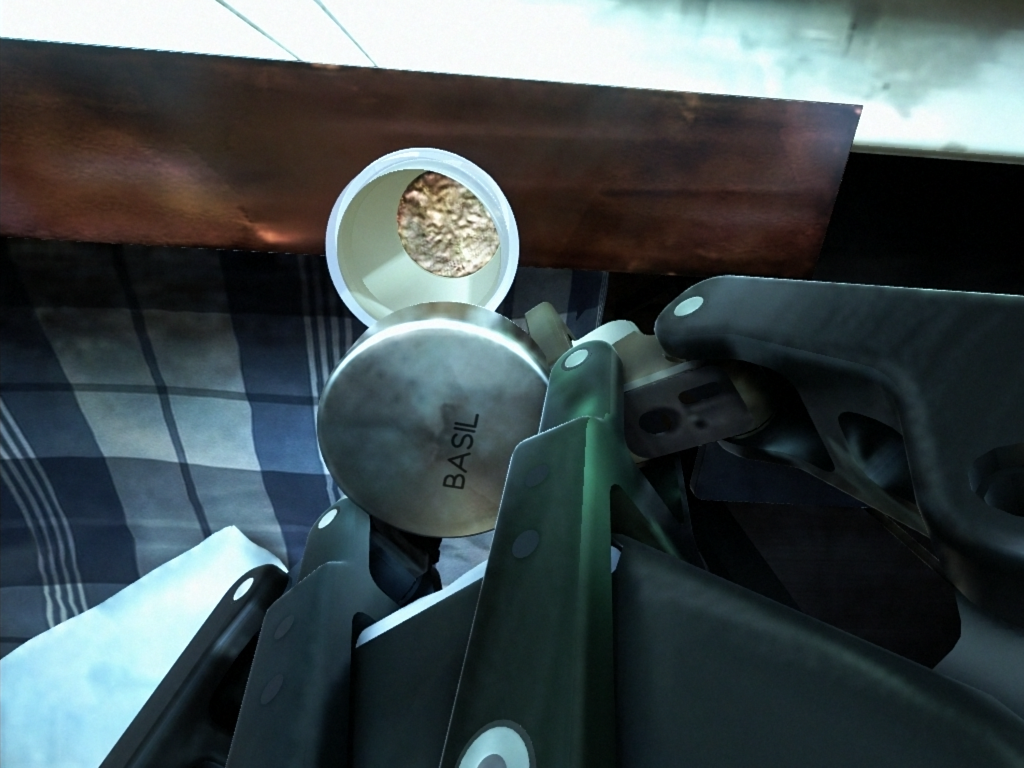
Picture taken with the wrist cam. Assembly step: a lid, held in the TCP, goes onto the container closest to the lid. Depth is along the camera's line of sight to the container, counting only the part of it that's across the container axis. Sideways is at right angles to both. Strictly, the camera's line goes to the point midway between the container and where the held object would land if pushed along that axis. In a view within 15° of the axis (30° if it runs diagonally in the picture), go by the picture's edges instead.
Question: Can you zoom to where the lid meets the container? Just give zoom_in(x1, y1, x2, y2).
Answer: zoom_in(200, 60, 810, 670)
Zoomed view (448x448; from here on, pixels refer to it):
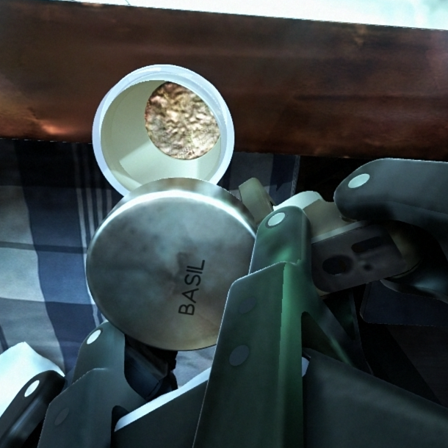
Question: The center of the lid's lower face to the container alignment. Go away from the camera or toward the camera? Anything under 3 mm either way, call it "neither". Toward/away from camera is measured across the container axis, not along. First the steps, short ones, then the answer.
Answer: Leading end at [183, 255], container at [161, 145]
Gap along the axis ≈ 15.7 mm
Pushed straight on, it lands at [187, 233]
Its miss has a component of 72.1 px away from the camera
Scale that way ≈ 3.21 px/mm
Offset = 72.1 / 3.21 = 22.5 mm
Final answer: toward
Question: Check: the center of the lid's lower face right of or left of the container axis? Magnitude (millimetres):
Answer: 16.2 mm right
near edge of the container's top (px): [184, 76]
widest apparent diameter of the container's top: 143 px
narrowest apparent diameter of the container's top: 131 px
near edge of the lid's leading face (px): [213, 182]
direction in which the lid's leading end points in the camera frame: [-0.03, -0.40, 0.92]
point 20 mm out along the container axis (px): [149, 159]
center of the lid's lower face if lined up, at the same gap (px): [152, 156]
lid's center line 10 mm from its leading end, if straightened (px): [180, 273]
